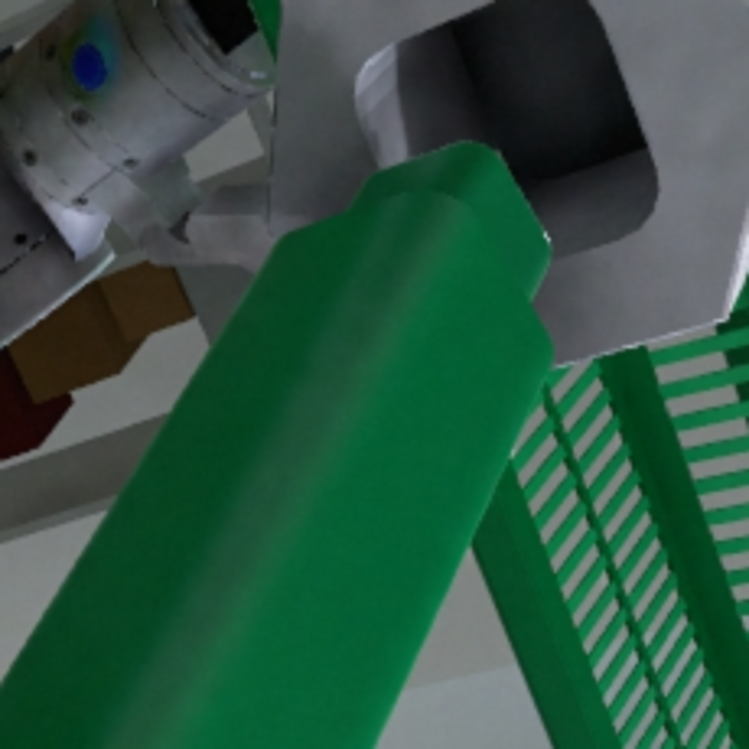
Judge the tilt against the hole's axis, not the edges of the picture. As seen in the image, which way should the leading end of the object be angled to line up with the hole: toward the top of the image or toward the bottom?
bottom

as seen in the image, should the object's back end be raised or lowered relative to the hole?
it should be raised.

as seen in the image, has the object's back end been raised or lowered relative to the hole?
it's been lowered.

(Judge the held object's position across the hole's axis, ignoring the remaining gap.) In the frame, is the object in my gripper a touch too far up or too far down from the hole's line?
down

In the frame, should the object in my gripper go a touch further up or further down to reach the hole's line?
up

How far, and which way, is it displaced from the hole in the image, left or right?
1.9 mm left

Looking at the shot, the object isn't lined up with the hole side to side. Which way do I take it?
Right

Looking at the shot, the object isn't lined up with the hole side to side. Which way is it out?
Left

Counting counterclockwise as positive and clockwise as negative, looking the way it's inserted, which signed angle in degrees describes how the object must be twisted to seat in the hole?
-2.1°
